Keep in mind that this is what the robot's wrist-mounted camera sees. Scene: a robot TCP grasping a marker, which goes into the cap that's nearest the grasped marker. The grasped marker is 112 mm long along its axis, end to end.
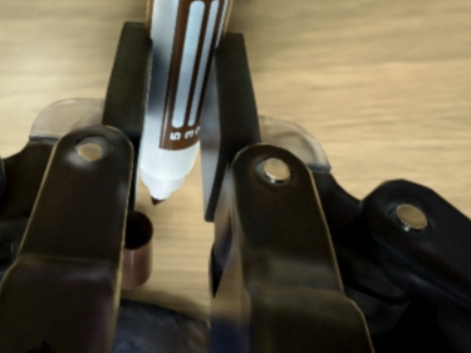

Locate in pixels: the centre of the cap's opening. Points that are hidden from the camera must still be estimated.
(131, 229)
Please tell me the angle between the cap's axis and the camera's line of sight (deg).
31°
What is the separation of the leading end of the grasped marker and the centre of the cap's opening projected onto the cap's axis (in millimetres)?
24.2 mm
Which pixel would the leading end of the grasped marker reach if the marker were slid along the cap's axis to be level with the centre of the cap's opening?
(152, 245)
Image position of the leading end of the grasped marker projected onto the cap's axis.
(135, 185)
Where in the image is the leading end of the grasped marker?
(159, 202)
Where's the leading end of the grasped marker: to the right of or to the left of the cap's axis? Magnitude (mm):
right, 7.7 mm
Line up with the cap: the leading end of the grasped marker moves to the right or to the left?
left
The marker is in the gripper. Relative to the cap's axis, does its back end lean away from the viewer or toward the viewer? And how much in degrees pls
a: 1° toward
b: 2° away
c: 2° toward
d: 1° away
b
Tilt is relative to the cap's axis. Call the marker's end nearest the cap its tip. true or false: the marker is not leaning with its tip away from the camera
true
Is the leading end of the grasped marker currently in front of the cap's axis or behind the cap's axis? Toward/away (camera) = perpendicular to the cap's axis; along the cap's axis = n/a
in front
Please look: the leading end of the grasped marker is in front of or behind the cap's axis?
in front
